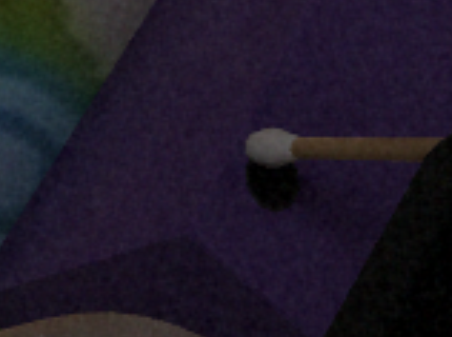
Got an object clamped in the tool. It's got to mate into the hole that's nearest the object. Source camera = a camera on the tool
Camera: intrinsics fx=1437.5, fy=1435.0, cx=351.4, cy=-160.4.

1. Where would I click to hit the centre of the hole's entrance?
[272, 178]
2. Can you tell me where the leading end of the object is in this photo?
[252, 147]
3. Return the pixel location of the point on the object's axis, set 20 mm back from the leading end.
[354, 149]
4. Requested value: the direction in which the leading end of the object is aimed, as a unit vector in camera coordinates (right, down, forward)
[-0.56, 0.16, 0.81]
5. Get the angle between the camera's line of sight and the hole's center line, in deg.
38°
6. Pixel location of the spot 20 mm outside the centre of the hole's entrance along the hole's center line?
[386, 141]
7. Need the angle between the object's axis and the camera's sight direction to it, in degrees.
30°
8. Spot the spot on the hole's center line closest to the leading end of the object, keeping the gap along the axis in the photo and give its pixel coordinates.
[298, 170]
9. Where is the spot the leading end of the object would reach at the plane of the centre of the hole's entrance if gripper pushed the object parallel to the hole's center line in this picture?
[226, 156]
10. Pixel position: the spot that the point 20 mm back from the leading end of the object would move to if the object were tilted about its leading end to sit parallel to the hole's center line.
[369, 105]
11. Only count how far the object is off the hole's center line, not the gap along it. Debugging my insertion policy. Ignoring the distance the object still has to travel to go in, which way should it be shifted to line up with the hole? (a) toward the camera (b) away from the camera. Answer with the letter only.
b
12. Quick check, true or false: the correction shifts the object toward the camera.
False
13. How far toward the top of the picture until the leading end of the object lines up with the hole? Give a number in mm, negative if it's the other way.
-4
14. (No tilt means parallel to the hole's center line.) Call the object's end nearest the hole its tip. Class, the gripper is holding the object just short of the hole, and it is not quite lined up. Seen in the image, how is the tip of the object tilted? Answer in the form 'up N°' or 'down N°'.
up 10°
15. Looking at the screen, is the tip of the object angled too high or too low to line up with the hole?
Too high
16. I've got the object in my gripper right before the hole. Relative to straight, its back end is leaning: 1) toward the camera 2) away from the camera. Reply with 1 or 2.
1
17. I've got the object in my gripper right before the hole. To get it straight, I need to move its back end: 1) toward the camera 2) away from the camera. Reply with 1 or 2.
2
